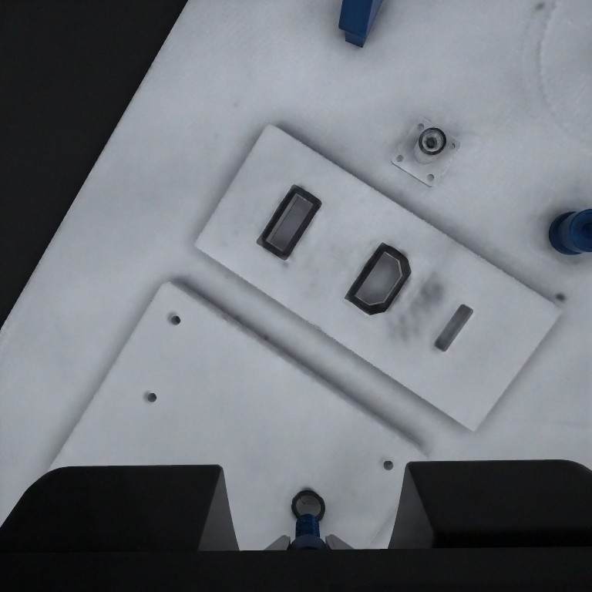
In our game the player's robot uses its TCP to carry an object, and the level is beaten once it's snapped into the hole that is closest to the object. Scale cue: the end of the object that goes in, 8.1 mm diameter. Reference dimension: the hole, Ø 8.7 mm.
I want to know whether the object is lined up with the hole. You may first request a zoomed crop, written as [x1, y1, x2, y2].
[240, 470, 340, 570]
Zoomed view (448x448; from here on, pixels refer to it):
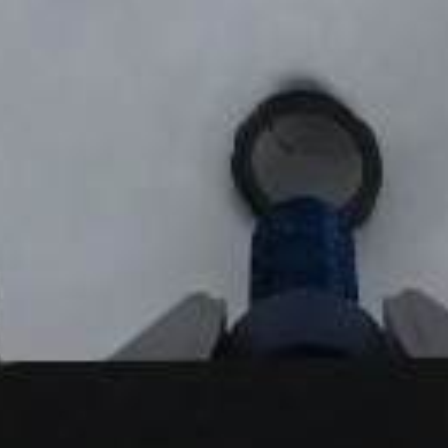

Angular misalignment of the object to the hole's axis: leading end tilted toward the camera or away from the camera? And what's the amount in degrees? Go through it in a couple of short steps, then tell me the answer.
If it were straight, the object would be seen about 30° from end-on
It's seen about 24° from end-on
Its tail end leans 30 - 24 = 6° toward the camera, so its leading end points away from the camera
Final answer: away, 6 degrees

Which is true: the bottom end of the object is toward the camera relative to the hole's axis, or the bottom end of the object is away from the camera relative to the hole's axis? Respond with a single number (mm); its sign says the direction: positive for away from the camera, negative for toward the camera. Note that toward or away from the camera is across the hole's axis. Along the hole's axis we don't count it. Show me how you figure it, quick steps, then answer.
Leading end at (302, 245), hole at (307, 167)
Gap along the axis ≈ 2.3 mm
Pushed straight in, it lands at (305, 229)
Its miss has a component of 60.9 px away from the camera
Scale that way ≈ 12.22 px/mm
Offset = 60.9 / 12.22 = 5.0 mm
Final answer: 5.0

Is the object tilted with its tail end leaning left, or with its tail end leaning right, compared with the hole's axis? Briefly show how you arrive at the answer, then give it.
Leading end at (302, 245)
10 mm back along its center line: (304, 307)
If it were straight, that would be at (289, 318)
The difference has a component of 12.8 px right
At about 13.72 px/mm, that's 12.8 / 13.72 = 0.9 mm
Its tail end leans asin(0.9 / 10) = 5° that way, so its leading end points left
Final answer: right
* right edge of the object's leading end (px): (353, 255)
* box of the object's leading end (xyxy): [250, 192, 354, 298]
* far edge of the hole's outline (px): (297, 220)
